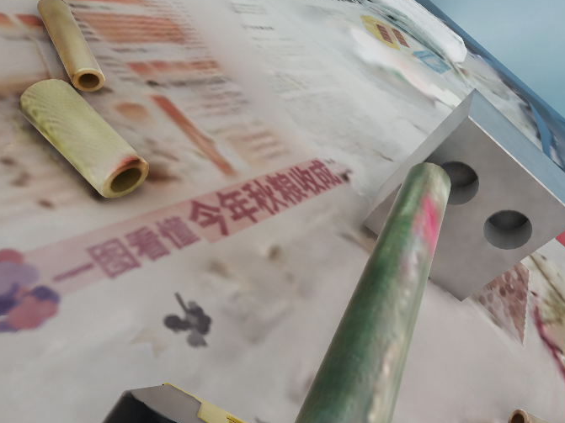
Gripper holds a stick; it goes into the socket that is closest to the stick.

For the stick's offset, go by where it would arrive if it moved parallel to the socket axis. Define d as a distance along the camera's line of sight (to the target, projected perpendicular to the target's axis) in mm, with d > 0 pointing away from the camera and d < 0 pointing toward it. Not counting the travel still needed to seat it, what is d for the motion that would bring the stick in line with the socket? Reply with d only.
1

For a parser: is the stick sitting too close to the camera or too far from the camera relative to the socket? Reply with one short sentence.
It is too close to the camera.

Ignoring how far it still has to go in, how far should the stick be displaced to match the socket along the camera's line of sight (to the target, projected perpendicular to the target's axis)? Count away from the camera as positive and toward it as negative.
+1 mm

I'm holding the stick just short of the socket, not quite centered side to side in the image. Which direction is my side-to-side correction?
Rightward.
